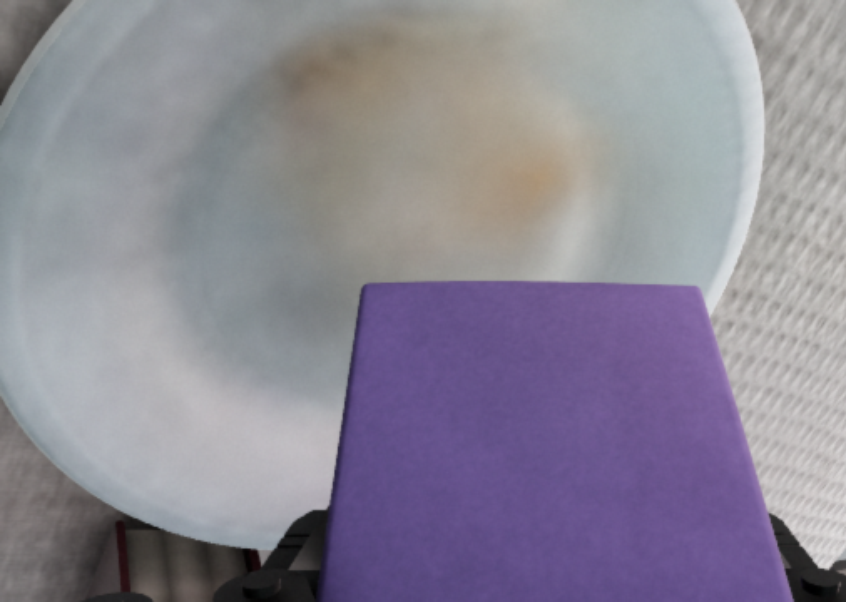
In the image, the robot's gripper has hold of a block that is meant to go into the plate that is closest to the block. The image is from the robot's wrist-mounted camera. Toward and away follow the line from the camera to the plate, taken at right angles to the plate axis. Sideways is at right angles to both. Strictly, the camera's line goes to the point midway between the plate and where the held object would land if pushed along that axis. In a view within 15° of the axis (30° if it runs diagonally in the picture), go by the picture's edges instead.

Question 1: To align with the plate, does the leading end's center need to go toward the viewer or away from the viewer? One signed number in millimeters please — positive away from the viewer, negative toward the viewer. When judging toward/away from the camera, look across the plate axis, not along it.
-17.0
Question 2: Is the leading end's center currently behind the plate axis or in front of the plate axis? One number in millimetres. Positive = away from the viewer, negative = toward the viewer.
17.0
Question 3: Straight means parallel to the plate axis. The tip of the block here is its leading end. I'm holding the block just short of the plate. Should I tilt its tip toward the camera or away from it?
Away from the camera.
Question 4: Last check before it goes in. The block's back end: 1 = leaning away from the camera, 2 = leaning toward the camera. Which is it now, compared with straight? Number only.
1
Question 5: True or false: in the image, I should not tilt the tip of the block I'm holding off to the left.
False
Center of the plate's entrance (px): (434, 290)
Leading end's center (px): (525, 380)
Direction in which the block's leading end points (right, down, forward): [-0.03, -0.78, 0.63]
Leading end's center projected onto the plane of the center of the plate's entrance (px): (486, 321)
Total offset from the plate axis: 18.1 mm
